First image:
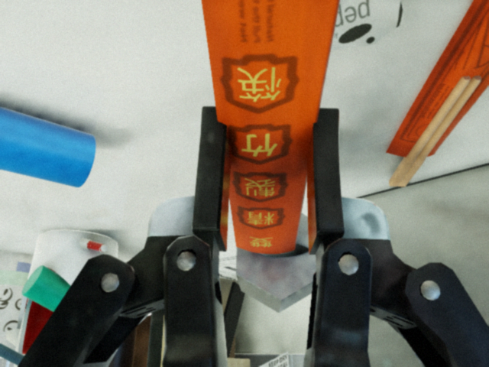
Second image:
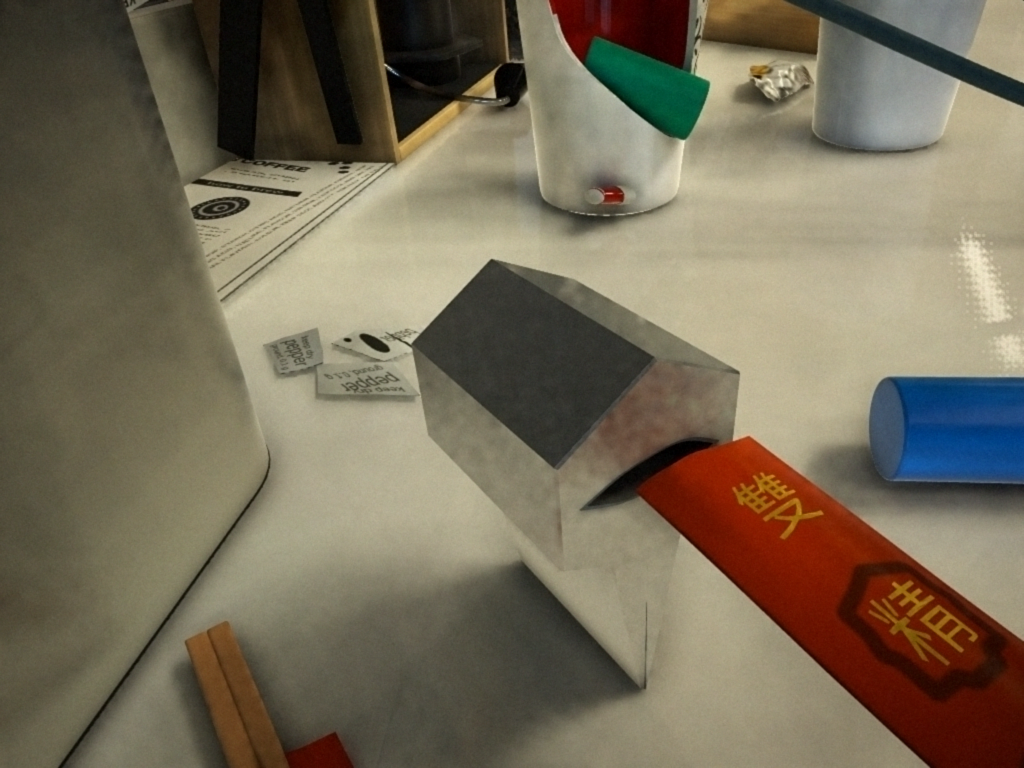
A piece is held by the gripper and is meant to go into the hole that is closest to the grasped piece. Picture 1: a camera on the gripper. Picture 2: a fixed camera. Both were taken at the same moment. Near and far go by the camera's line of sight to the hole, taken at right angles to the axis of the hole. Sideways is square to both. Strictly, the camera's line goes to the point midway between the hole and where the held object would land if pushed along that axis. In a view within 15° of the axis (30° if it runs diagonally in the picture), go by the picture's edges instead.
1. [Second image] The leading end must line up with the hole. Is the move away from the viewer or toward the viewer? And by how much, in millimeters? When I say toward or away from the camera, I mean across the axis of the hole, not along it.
4.0 mm toward
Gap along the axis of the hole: 2.3 mm
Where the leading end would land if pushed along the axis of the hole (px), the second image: [682, 453]
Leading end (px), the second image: [692, 459]
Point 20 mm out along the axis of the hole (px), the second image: [741, 538]
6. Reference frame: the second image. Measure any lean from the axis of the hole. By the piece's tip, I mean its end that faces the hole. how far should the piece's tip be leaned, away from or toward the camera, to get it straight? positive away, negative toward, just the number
+4°
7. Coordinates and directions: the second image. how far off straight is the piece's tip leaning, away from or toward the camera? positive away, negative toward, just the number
-4°
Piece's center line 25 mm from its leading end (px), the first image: [265, 228]
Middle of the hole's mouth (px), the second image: [653, 471]
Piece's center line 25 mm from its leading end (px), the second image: [806, 555]
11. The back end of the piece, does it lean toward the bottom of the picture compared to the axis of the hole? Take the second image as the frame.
Yes
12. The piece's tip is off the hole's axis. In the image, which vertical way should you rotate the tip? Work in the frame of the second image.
Down
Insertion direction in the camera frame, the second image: [-0.55, -0.44, 0.71]
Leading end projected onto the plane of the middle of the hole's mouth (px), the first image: [265, 250]
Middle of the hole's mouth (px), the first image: [280, 249]
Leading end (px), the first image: [265, 248]
